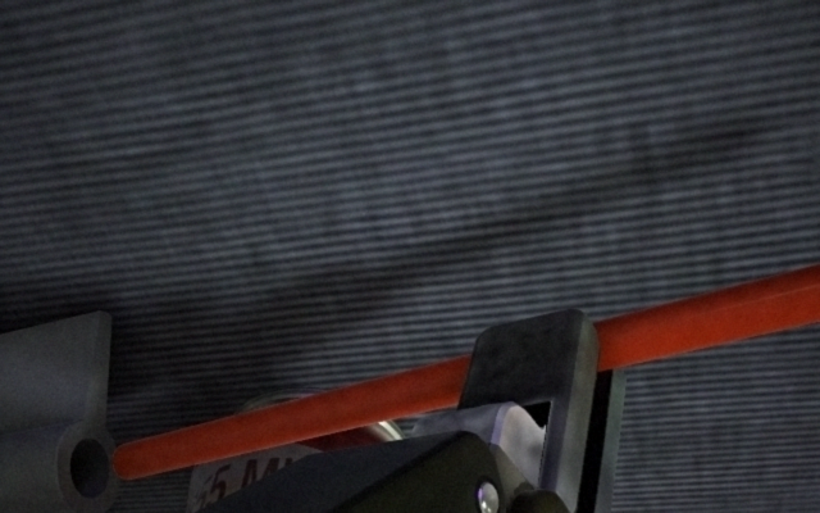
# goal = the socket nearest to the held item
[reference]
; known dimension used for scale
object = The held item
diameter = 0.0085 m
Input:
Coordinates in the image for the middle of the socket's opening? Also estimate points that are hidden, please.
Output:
[90, 468]
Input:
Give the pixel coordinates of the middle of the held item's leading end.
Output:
[126, 461]
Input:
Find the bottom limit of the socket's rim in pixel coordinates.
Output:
[93, 498]
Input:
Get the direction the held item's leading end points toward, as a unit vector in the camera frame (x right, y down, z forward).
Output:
[-0.83, 0.28, 0.48]
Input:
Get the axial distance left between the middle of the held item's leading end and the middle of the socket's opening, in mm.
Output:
8
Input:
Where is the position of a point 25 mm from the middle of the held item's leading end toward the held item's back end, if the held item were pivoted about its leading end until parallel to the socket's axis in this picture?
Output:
[218, 445]
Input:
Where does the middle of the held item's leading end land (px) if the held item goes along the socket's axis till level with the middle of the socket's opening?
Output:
[96, 467]
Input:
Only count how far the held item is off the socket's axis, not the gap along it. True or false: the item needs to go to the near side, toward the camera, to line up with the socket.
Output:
True
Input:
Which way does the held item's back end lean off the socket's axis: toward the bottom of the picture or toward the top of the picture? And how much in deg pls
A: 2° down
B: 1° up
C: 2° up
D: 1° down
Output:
C
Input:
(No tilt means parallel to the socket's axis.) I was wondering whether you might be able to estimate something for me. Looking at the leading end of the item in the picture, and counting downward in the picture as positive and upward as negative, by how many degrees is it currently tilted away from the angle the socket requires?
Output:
+2°
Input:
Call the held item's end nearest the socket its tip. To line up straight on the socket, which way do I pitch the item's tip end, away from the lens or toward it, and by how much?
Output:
Toward the lens, 13°
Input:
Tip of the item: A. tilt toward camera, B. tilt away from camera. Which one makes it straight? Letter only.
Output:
A
